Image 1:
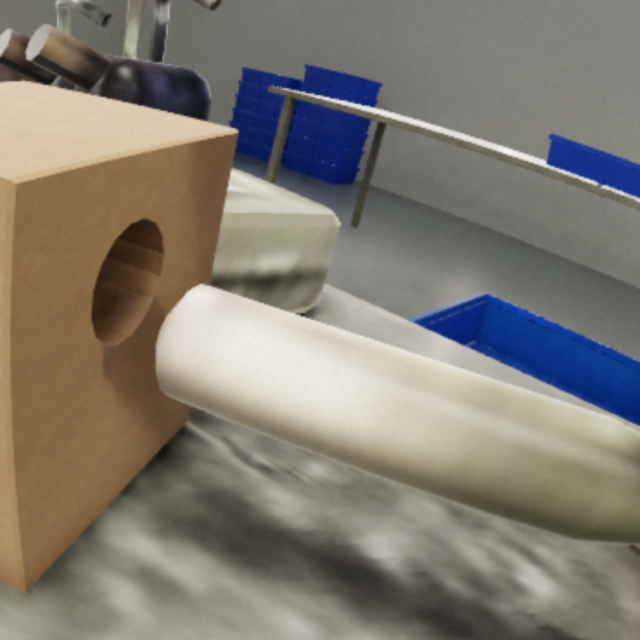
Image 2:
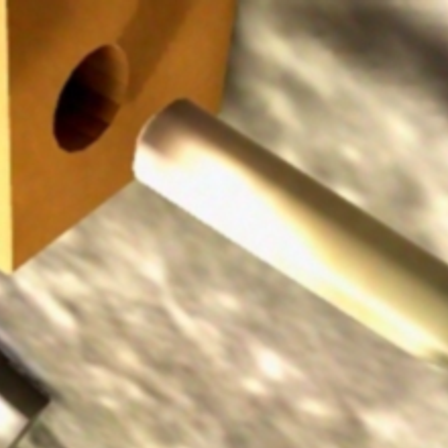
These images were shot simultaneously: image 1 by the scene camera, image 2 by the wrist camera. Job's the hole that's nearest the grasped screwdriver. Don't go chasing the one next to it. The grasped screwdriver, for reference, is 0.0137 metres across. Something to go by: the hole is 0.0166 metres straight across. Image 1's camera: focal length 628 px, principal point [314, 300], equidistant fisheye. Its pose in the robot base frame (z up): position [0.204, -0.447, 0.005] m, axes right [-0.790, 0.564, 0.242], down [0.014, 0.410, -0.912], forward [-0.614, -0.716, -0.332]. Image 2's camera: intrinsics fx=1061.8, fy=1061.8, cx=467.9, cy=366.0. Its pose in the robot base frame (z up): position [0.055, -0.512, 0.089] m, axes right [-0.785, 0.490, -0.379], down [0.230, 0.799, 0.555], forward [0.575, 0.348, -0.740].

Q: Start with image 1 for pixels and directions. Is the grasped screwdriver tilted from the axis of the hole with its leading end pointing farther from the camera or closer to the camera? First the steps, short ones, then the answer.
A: If it were straight, the grasped screwdriver would be seen about 68° from end-on
It's seen about 65° from end-on
Its tail end leans 68 - 65 = 3° closer to the camera, so its leading end points farther from the camera
Answer: Farther

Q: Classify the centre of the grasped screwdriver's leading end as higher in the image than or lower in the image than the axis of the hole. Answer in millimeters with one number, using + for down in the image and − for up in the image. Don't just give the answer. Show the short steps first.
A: Leading end at [174, 335], hole at [130, 283]
Gap along the axis ≈ 8.4 mm
Pushed straight in, it lands at [115, 312]
Its miss has a component of 32.3 px down in the image
Scale that way ≈ 8.03 px/mm
Offset = 32.3 / 8.03 = 4.0 mm
Answer: 4.0

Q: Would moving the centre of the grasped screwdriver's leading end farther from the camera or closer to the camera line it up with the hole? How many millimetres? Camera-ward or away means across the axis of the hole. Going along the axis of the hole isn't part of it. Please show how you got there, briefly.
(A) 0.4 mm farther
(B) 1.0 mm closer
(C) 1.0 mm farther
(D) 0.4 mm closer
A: Image 1: leading end at [174, 335], hole at [130, 283]
Image 2: leading end at [153, 132], hole at [92, 99]
Let g be the gap along the axis, d the offset away from image 1's camera, and s the offset downward in image 1
s ≈ 4.0 mm
In image 1 it looks 7.0 mm out along the axis: 0.89 g + 0.45 d - 0.01 s = 7.0
In image 2 it looks 0.0 mm across the axis (down is positive): -0.97 d - 0.24 s = 0.0
Solving: g = 8.4 mm, d = -1.0 mm
Answer: C

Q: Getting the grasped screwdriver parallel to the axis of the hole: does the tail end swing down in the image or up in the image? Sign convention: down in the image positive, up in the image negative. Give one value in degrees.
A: 0
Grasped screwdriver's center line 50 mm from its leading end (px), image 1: [588, 477]
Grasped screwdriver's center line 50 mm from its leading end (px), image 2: [439, 315]
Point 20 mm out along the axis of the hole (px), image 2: [211, 165]
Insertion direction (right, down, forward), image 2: [-0.87, -0.49, 0.08]
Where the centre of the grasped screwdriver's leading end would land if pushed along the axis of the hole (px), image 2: [105, 106]
